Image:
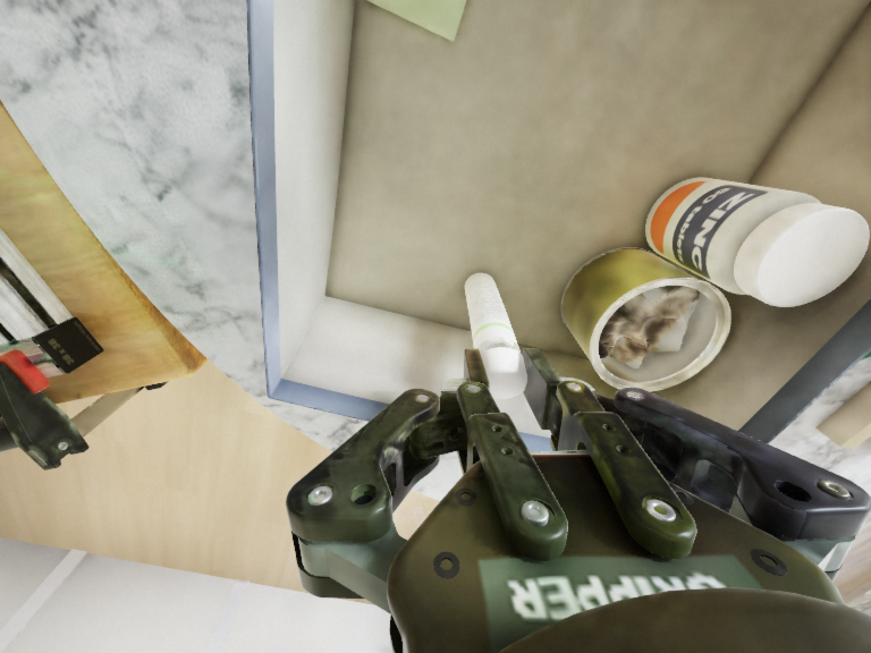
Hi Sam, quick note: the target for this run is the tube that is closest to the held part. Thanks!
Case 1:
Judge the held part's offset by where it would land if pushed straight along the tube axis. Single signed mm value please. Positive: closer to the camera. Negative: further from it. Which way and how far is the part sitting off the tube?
3
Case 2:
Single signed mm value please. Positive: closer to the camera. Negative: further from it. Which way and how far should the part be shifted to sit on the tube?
-3
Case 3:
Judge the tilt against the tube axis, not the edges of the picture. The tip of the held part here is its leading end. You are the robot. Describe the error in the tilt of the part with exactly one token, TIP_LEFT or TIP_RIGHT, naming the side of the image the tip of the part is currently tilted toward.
TIP_RIGHT
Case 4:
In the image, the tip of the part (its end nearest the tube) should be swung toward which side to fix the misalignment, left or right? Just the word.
left
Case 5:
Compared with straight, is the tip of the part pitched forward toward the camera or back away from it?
The tip is pitched forward toward the camera.
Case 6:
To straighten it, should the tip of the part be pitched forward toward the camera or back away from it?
The tip should be pitched back away from the camera.
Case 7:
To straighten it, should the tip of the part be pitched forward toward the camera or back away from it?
The tip should be pitched back away from the camera.
